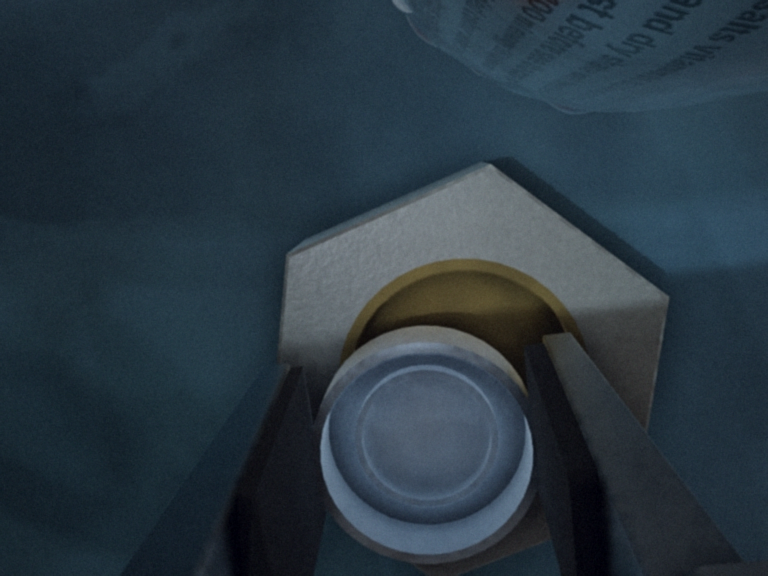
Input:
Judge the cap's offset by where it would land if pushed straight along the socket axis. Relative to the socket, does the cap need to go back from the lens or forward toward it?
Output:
Forward toward the lens, 6.7 mm.
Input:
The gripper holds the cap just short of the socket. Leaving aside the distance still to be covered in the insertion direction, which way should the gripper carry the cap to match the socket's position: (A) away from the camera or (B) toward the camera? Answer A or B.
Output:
B
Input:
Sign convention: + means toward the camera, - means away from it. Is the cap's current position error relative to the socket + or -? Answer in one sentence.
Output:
The error is -.
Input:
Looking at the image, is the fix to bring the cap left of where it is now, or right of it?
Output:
The fix is to bring it right.
